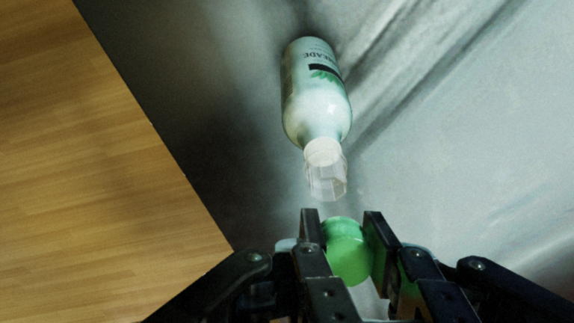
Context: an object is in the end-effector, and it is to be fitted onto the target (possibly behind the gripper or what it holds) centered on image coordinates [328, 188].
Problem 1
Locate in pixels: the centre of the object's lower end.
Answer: (338,240)

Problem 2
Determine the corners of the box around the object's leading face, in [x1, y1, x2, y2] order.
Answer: [311, 215, 365, 264]

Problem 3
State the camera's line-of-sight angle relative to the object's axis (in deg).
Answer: 29 deg

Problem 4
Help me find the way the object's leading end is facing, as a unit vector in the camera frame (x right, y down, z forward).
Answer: [-0.04, -0.27, 0.96]

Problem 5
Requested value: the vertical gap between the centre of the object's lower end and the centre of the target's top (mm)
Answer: 34.3 mm

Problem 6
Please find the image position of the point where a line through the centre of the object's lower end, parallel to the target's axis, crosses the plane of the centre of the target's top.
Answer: (329,189)

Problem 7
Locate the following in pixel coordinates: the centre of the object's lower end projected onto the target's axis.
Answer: (337,240)

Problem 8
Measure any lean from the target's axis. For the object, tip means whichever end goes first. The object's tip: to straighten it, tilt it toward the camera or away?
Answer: Toward, by 24°.

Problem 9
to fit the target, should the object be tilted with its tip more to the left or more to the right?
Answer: right

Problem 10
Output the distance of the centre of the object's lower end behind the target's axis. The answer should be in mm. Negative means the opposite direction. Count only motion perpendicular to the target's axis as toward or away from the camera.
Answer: 0.2

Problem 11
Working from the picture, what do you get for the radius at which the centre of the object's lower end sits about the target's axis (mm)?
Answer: 0.6 mm
